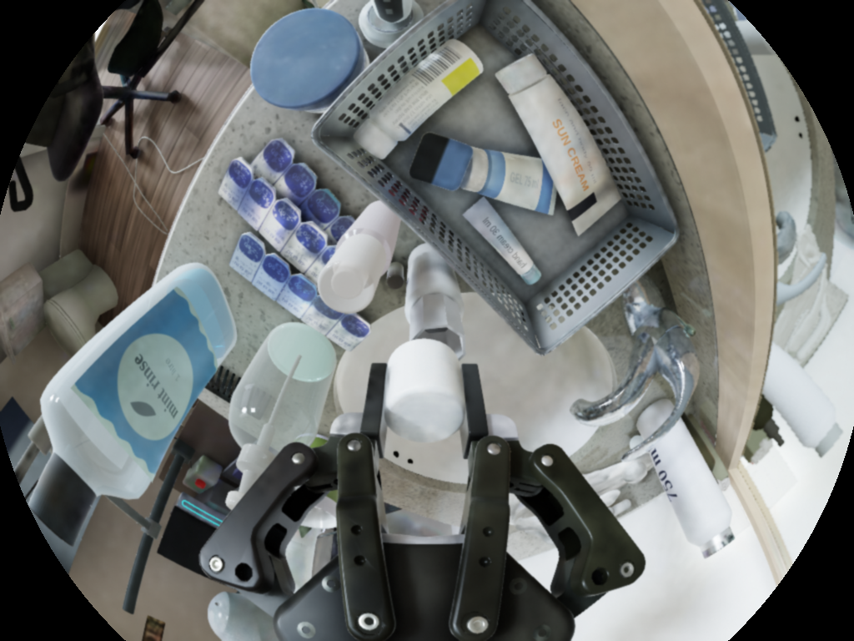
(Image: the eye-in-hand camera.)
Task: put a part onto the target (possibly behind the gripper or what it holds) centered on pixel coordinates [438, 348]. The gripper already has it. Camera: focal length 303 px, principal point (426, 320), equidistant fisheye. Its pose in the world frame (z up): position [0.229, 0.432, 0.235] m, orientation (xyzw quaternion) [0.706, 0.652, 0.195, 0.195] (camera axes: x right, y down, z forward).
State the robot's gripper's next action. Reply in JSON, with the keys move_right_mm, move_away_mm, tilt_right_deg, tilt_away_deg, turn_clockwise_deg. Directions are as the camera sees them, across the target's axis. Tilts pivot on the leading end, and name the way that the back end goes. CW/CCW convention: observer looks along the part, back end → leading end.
{"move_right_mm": 7.5, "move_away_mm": -5.3, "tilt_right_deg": -1, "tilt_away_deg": 3, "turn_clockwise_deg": 0}
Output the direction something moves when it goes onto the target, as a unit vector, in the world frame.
[0.00, 0.00, -1.00]
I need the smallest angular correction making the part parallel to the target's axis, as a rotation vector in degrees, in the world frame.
[1, 3, 0]
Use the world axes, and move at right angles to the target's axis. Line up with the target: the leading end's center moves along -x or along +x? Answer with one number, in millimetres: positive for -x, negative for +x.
5.1
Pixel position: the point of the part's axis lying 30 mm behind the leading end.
(424, 411)
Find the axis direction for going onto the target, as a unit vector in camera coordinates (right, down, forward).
[-0.02, -0.53, 0.85]
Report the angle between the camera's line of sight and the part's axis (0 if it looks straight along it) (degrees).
37.4°
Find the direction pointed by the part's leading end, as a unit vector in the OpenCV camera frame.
[-0.03, -0.48, 0.88]
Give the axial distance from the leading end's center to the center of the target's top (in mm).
6.8 mm
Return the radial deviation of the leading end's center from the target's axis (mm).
9.2 mm
